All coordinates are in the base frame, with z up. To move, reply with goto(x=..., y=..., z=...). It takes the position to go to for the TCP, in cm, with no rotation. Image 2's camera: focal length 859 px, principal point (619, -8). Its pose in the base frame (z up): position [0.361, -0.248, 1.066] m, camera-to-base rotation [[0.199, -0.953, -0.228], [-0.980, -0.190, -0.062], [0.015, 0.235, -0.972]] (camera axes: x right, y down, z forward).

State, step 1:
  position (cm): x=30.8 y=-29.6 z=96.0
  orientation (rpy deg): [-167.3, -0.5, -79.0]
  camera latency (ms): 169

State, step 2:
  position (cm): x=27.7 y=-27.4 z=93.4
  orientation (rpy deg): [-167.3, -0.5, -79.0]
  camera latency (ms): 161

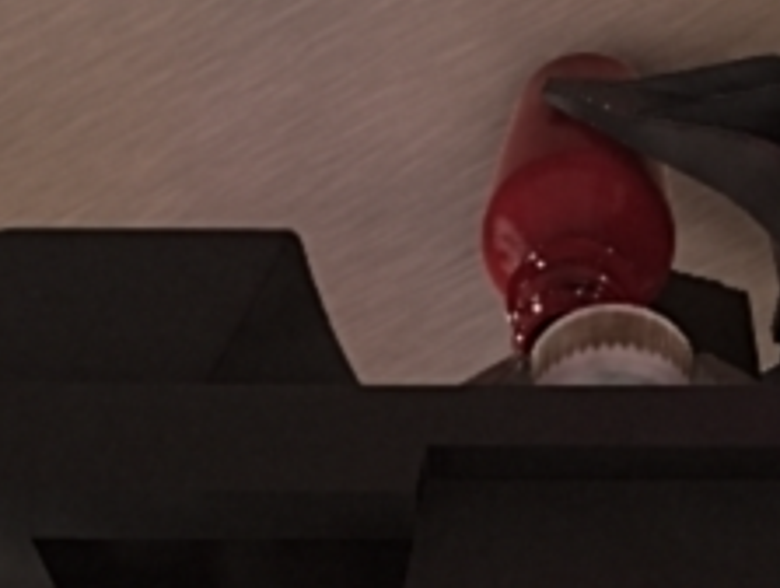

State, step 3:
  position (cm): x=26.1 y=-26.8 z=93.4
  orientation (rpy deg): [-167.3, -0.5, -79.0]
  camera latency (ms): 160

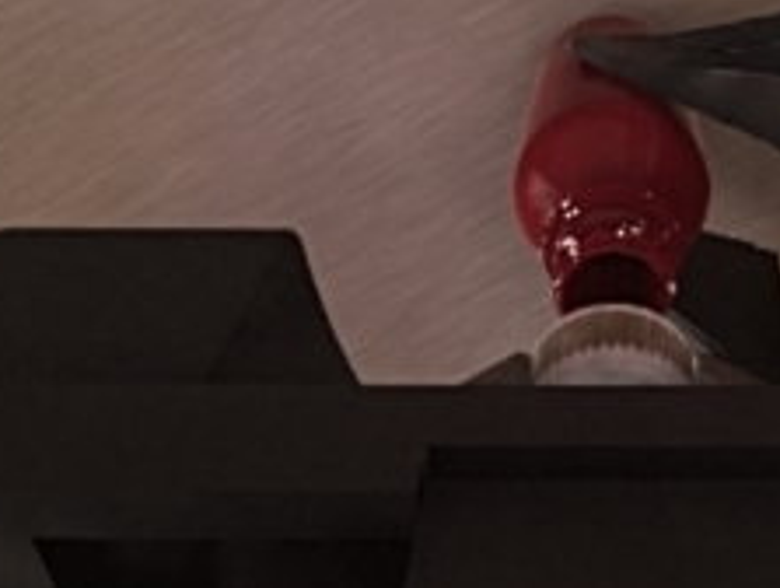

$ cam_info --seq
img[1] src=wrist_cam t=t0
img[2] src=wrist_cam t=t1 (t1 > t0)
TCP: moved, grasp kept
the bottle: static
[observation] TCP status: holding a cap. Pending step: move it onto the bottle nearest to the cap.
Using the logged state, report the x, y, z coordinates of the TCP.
x=26.1 y=-26.8 z=93.4

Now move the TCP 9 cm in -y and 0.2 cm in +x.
goto(x=26.3, y=-35.8, z=93.4)
